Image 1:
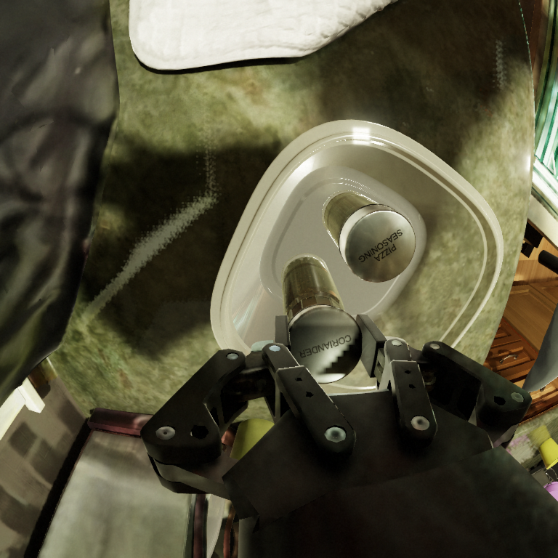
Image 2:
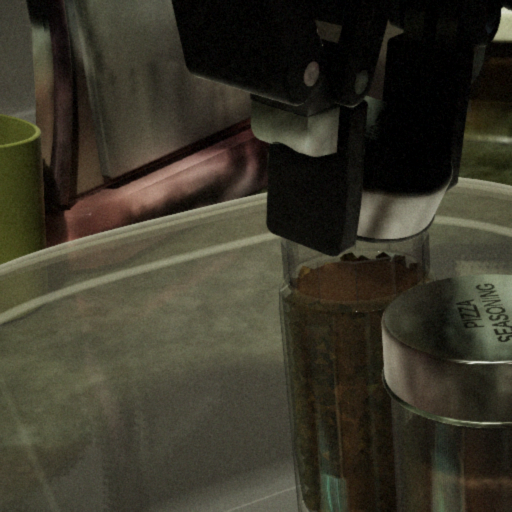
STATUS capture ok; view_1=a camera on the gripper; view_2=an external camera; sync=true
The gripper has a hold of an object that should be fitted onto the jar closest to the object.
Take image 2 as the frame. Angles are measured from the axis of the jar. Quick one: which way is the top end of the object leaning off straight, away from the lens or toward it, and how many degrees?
Toward the lens, 18°
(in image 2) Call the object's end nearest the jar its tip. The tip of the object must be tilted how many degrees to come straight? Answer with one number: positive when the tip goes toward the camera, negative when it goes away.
+18°
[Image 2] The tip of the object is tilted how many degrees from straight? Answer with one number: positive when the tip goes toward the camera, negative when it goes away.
-18°
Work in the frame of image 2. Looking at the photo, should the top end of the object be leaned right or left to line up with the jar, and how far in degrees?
Left, 23°
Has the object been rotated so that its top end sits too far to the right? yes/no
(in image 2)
yes
